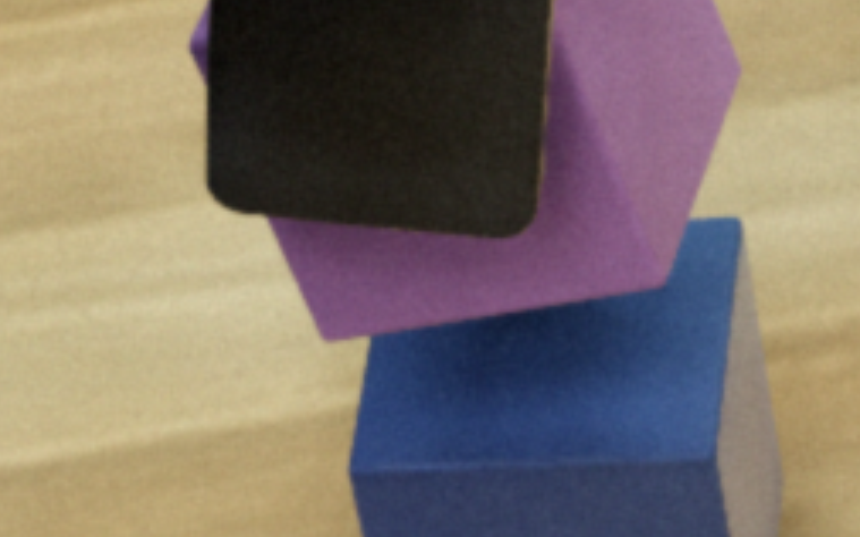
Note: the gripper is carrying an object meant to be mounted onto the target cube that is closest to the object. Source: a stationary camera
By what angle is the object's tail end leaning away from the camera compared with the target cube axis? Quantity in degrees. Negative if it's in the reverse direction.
8

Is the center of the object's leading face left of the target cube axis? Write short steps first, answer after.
Leading end at (536, 208), target cube at (546, 339)
Gap along the axis ≈ 11.6 mm
Pushed straight on, it lands at (559, 336)
Its miss has a component of 13.0 px right
Scale that way ≈ 14.42 px/mm
Offset = 13.0 / 14.42 = 0.9 mm
=> no

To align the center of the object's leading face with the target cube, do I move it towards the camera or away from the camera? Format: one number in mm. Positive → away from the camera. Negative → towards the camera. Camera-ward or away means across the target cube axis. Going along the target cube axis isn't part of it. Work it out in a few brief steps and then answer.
Leading end at (536, 208), target cube at (546, 339)
Gap along the axis ≈ 11.6 mm
Pushed straight on, it lands at (559, 336)
Its miss has a component of 0.3 px away from the camera
Scale that way ≈ 9.26 px/mm
Offset = 0.3 / 9.26 = 0.0 mm
=> 0.0

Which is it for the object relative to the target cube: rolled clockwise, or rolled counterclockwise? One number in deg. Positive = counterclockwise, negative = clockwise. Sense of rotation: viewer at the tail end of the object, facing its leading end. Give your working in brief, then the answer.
Across its leading end, its midline runs from (367, 237) to (707, 178)
Matched to the target cube, that would run from (363, 249) to (711, 166)
So it's rolled about 7° clockwise
=> -7

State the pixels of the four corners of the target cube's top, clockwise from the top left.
(384, 227), (745, 211), (716, 455), (342, 470)

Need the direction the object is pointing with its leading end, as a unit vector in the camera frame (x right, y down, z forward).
[0.35, 0.79, 0.51]

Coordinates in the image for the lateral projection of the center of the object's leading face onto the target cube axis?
(523, 211)
